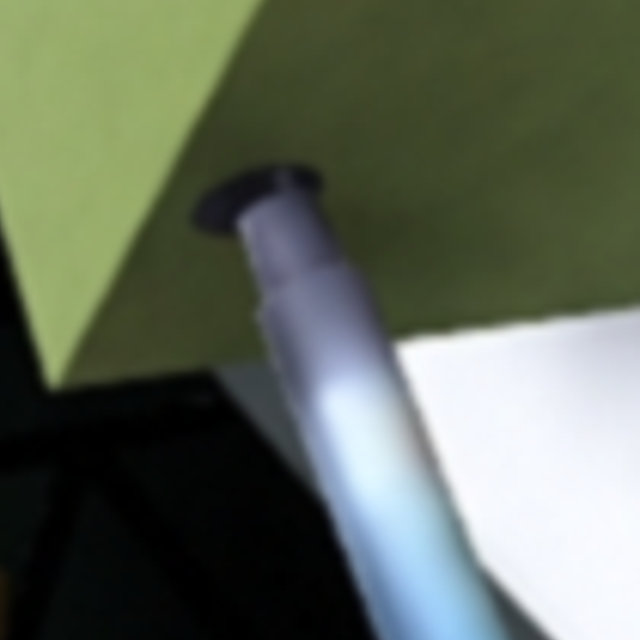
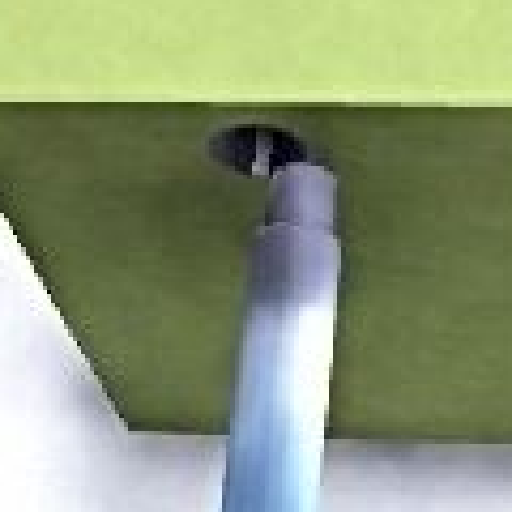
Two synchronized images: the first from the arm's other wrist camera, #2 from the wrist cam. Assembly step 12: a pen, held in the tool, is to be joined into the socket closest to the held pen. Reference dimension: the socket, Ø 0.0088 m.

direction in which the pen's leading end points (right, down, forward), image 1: [-0.35, -0.92, 0.16]
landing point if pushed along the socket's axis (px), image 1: (265, 169)
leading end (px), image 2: (304, 177)
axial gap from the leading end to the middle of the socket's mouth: 3.2 mm
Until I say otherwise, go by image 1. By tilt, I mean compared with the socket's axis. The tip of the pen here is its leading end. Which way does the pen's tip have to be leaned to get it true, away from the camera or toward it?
Away
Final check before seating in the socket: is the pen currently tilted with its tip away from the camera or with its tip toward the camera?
It is tilted with its tip 3° toward the camera.
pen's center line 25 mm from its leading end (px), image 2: (275, 439)
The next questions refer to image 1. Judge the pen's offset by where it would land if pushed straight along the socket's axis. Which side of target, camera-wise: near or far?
Near.
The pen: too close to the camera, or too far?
Too close
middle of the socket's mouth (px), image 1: (257, 200)
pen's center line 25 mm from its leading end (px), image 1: (405, 541)
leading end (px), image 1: (278, 210)
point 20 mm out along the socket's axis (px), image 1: (341, 454)
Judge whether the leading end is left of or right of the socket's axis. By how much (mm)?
right, 1.2 mm
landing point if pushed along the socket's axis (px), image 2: (307, 147)
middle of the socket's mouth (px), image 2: (261, 152)
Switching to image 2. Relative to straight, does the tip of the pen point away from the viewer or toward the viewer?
toward
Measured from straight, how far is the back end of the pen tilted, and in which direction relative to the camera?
4°, away from the camera
